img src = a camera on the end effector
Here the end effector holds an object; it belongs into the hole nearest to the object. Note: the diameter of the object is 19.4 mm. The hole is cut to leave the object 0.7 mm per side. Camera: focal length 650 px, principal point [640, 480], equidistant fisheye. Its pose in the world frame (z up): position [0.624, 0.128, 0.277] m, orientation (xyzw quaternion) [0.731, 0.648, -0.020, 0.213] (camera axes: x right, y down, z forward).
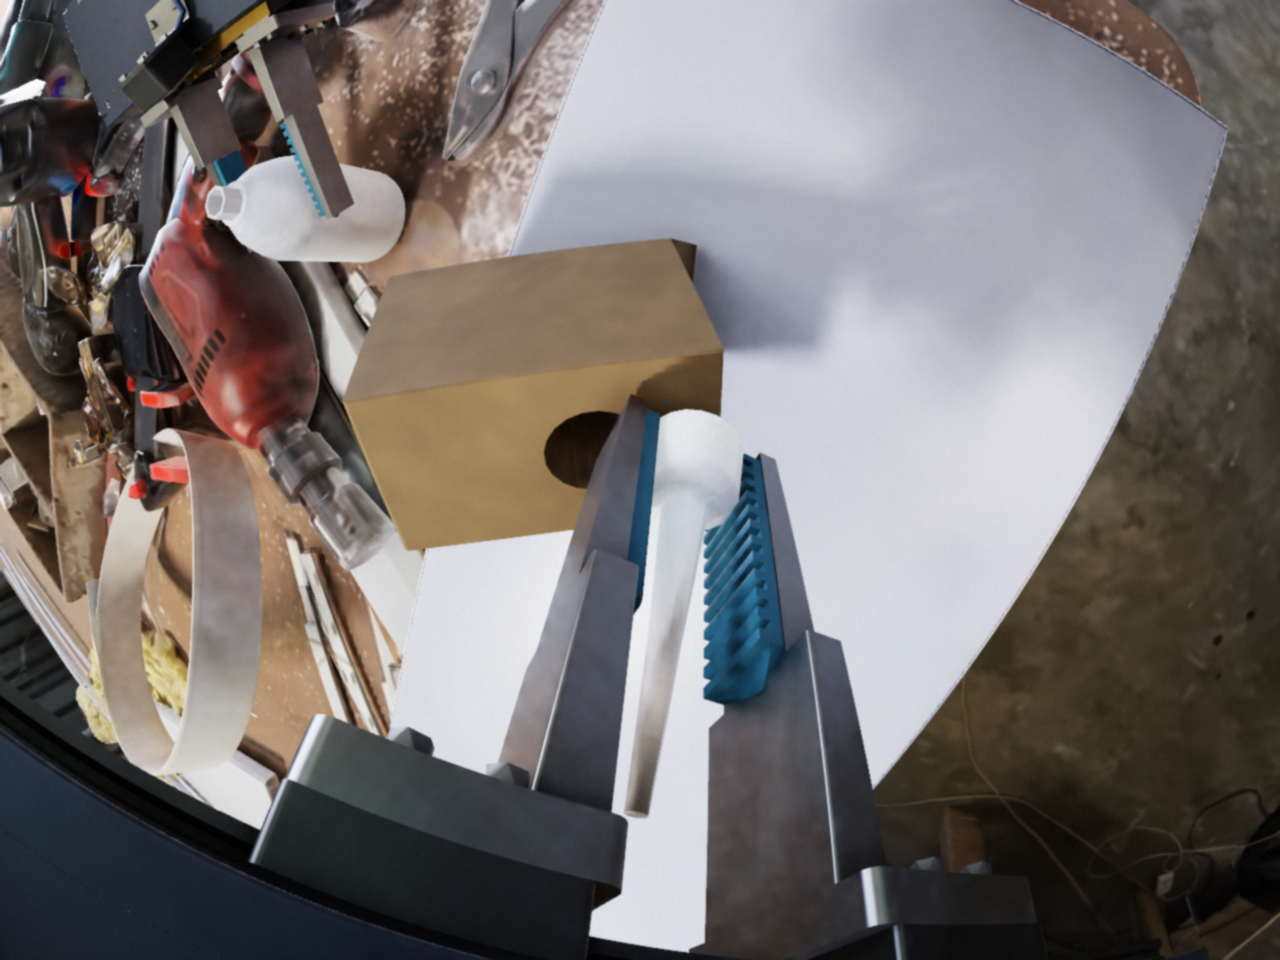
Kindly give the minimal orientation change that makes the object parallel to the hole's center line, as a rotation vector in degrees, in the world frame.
[-15, 4, 8]

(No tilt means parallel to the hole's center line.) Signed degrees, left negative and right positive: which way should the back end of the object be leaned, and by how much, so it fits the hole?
+17°

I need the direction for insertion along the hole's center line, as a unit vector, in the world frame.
[-0.50, -0.33, -0.80]

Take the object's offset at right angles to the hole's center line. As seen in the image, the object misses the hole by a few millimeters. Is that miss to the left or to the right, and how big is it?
To the right, 19.1 mm

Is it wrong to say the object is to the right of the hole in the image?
No

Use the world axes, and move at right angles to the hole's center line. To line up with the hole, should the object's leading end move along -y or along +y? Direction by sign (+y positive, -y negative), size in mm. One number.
-18.1

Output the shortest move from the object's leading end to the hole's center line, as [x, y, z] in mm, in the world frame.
[2.8, -18.1, 5.7]

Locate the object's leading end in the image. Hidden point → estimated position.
[693, 448]

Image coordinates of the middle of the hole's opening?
[595, 452]

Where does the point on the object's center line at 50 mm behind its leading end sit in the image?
[658, 679]

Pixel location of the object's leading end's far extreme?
[698, 483]

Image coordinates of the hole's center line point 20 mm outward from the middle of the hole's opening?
[605, 524]

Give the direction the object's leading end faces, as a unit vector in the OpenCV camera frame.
[0.15, -0.70, 0.70]

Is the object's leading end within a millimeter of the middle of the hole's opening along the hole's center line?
No

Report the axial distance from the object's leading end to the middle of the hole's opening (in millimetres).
7.3 mm

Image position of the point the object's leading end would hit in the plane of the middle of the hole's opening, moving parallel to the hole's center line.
[685, 424]

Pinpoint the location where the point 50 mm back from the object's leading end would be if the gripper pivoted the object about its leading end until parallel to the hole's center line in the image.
[761, 674]

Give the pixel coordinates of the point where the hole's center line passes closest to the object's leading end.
[598, 476]
